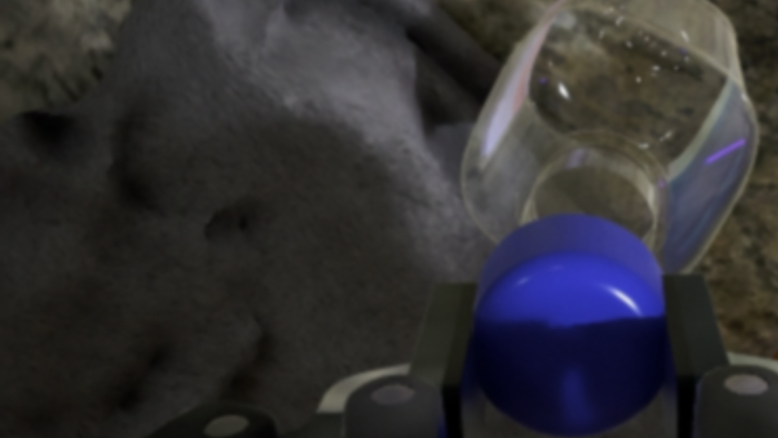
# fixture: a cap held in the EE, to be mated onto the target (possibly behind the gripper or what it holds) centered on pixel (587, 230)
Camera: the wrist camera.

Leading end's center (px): [571, 303]
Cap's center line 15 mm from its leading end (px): [570, 343]
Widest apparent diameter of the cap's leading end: 191 px
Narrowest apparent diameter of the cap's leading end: 174 px
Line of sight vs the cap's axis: 23.6°
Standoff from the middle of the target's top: 30.4 mm
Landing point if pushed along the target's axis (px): [586, 239]
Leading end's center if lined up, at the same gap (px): [572, 293]
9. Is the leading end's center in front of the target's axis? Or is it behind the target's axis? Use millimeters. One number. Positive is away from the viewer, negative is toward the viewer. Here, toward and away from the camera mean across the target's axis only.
1.7
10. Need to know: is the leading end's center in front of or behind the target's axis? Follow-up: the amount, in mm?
1.7 mm behind
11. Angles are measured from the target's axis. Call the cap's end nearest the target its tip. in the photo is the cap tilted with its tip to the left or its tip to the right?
left
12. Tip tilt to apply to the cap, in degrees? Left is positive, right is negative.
-4.5°
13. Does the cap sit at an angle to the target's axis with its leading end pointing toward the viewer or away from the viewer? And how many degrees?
1.0° away
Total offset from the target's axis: 1.7 mm
